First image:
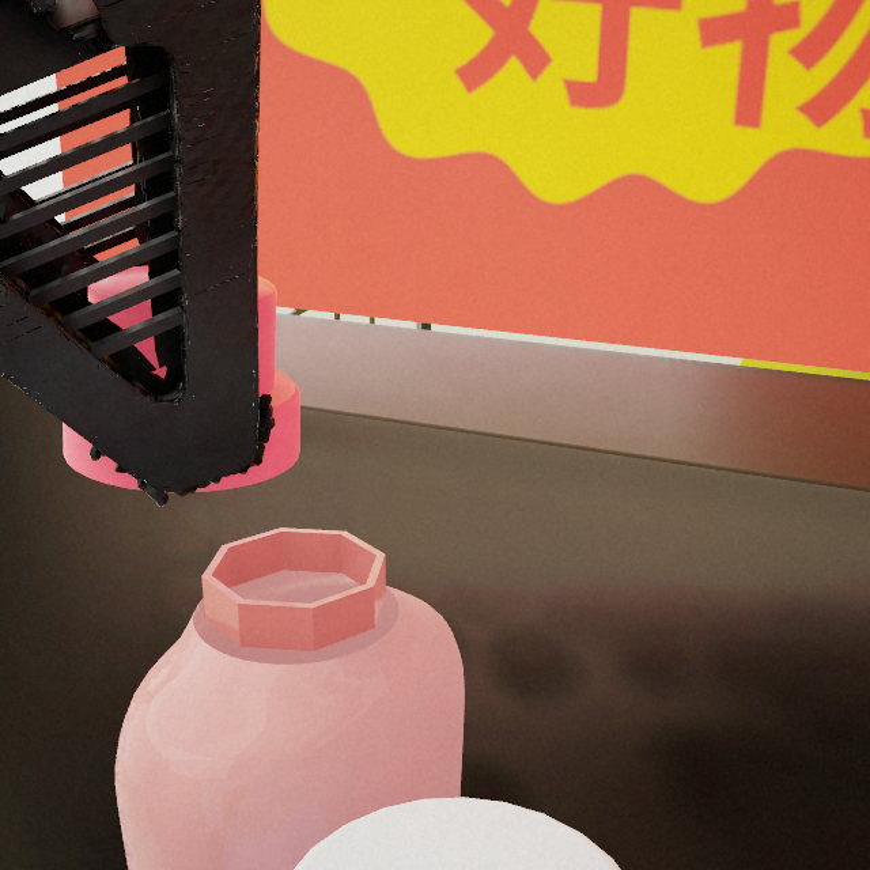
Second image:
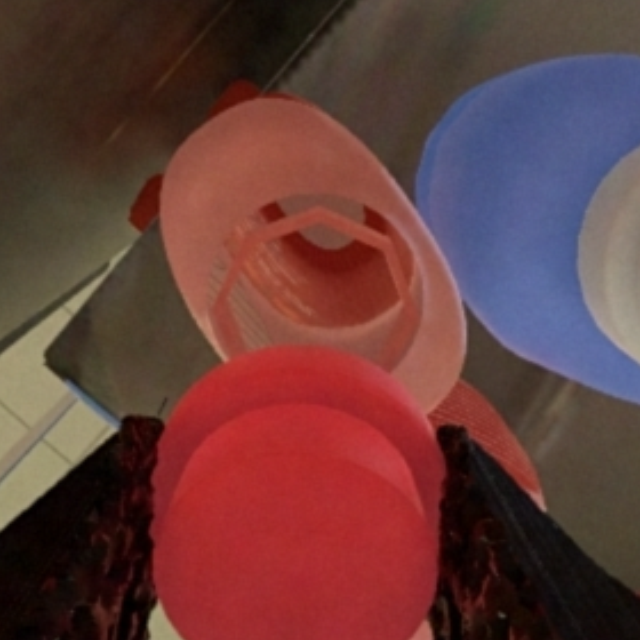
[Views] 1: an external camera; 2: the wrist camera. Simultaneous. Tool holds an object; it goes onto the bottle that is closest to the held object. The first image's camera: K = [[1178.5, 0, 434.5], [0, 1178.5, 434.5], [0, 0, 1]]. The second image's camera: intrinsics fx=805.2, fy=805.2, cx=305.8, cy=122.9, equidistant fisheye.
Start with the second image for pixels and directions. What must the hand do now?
Swing the object's tail end 4° away from the camera, pivoting on its leading end. Shift the object 0.002 m right and 0.017 m toward the camera. Then slide it straight on.
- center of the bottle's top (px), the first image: [295, 564]
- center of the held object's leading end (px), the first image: [184, 448]
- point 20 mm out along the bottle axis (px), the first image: [291, 453]
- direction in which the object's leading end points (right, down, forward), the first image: [-0.07, 0.94, 0.33]
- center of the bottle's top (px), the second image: [315, 314]
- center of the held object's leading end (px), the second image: [298, 480]
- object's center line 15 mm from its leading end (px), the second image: [296, 530]
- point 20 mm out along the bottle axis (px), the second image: [315, 353]
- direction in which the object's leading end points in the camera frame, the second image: [0.00, 0.05, 1.00]
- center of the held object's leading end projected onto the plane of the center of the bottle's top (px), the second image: [300, 418]
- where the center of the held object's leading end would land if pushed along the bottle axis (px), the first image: [193, 573]
